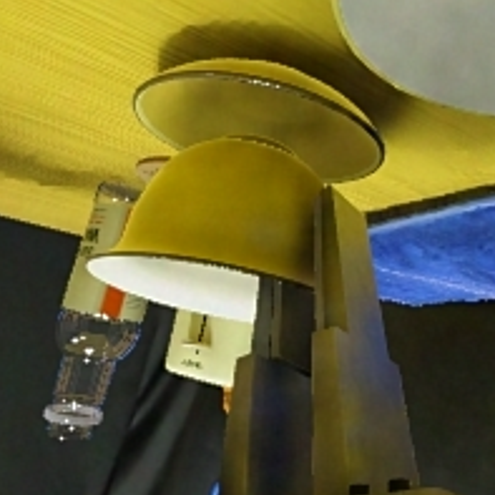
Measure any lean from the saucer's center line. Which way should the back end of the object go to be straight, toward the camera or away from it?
Away from the camera, by 8°.
